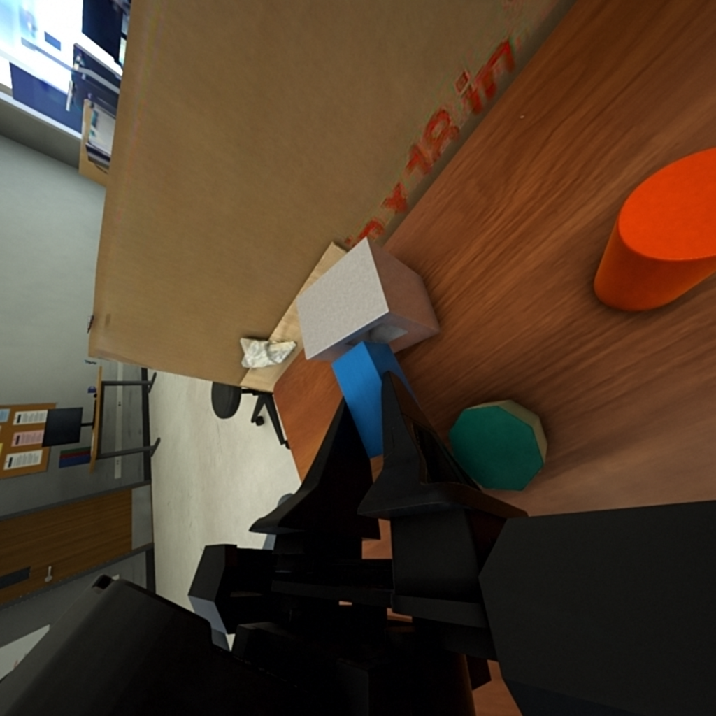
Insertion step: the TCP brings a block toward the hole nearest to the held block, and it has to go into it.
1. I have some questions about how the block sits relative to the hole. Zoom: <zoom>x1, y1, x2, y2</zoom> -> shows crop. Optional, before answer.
<zoom>240, 250, 430, 440</zoom>
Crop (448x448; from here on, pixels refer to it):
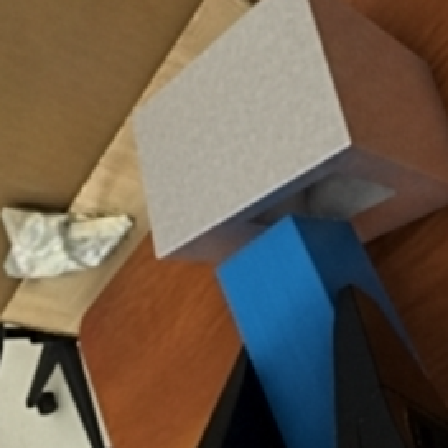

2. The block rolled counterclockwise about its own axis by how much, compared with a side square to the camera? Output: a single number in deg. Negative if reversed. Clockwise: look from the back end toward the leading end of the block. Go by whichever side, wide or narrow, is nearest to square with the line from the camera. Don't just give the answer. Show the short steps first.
Across its leading end, its midline runs from (249, 267) to (321, 216)
Square to the camera, that would run from (237, 264) to (330, 221)
So it's rolled about 32° counterclockwise
Final answer: 32

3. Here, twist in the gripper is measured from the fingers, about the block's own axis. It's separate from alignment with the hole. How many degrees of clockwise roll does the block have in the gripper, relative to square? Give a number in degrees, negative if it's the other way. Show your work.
Across its leading end, its midline runs from (249, 267) to (321, 216)
Square in the fingers, that would run from (249, 267) to (321, 216)
So it's rolled about 0°
Final answer: 0

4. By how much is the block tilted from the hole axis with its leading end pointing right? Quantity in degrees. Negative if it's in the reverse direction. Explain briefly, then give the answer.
Leading end at (283, 243)
20 mm back along its center line: (313, 309)
If it were straight, that would be at (301, 314)
The difference has a component of 12.9 px right
At about 3.83 px/mm, that's 12.9 / 3.83 = 3.4 mm
Its back end leans asin(3.4 / 20) = 10° that way, so its leading end points left
Final answer: -10

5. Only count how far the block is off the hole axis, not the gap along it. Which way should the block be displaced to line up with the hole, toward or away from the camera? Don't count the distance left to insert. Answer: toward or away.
toward

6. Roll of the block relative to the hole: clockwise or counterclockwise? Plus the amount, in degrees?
2 deg clockwise

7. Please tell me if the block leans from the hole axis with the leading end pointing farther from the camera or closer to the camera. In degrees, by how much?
1 deg farther

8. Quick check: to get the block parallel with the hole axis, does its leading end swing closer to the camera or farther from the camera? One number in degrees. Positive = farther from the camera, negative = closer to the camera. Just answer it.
-1
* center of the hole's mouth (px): (324, 206)
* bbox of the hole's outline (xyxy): [244, 170, 400, 233]
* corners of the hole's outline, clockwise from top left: (244, 222), (334, 170), (400, 191), (316, 233)
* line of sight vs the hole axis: 70 deg
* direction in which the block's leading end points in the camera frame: [-0.39, -0.87, 0.30]
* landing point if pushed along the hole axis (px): (279, 226)
